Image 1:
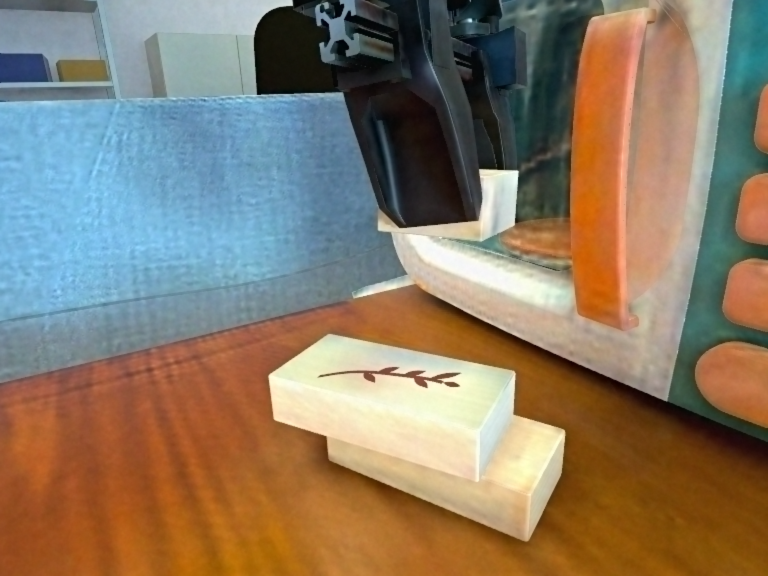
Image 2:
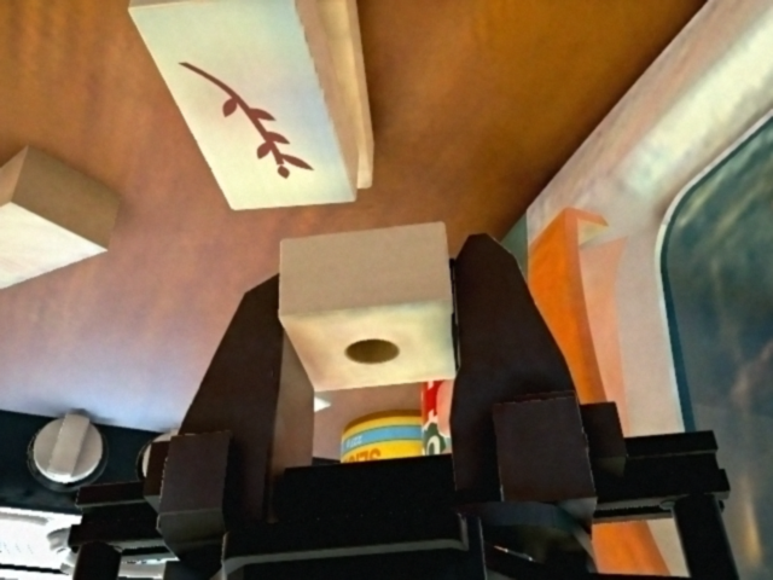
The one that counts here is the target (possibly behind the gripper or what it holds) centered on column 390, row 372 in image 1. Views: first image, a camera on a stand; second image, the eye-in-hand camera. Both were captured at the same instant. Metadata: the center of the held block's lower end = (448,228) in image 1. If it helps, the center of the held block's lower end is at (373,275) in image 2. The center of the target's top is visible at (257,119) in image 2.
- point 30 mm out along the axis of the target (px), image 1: (386,268)
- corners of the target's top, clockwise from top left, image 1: (266,375), (328,332), (517,370), (480,431)
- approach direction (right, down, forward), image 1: [0.04, 0.94, 0.33]
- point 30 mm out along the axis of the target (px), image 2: (239,238)
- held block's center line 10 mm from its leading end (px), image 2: (375,321)
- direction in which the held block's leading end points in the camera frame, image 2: [-0.04, -0.85, 0.52]
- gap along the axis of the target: 35 mm
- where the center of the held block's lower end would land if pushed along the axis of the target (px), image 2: (379,131)
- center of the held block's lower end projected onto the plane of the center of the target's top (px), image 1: (447,341)
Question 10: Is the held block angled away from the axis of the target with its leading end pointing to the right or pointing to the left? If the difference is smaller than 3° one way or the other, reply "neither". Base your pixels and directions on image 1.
neither
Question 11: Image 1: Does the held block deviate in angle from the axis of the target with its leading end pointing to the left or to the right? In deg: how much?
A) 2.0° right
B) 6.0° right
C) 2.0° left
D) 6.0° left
C
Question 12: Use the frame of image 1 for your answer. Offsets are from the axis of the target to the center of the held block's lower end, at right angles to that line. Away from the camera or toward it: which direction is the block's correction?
Toward the camera.
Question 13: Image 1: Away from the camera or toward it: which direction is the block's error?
Away from the camera.
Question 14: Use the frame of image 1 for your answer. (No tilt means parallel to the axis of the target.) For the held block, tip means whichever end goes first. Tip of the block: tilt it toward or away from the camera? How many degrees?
Away, 3.6°
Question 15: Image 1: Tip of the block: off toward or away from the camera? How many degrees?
Toward, 3.6°
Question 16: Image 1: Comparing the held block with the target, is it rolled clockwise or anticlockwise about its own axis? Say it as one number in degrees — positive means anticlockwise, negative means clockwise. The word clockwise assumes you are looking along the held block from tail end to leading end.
-1.5
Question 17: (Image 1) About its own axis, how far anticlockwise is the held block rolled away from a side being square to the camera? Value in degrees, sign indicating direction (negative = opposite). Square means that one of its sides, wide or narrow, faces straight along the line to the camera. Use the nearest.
-22.7
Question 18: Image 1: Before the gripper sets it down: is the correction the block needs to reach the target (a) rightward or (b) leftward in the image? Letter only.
b
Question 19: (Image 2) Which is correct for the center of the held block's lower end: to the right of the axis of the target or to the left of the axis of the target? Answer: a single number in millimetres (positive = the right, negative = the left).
26
